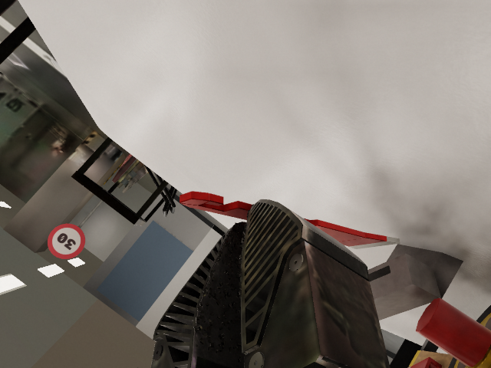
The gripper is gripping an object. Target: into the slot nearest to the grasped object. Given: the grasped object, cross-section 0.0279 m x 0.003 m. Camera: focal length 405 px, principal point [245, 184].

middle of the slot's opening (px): [368, 278]
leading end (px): [376, 244]
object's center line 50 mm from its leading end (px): [329, 232]
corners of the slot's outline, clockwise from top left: [347, 283], [389, 265], [390, 272], [349, 290]
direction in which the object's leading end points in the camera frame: [0.70, 0.22, 0.68]
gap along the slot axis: 3 mm
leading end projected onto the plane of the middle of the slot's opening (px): [379, 245]
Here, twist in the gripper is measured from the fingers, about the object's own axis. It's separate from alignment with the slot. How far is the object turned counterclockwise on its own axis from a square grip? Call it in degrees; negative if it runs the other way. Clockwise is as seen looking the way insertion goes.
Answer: -22
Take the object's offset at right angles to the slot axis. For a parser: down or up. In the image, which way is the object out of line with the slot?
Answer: up
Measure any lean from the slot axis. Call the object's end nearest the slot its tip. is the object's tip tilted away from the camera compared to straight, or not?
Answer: yes
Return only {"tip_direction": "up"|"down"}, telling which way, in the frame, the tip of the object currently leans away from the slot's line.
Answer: {"tip_direction": "up"}
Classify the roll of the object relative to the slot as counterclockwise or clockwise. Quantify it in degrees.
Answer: clockwise, 15°
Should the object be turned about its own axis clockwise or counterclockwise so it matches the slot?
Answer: counterclockwise
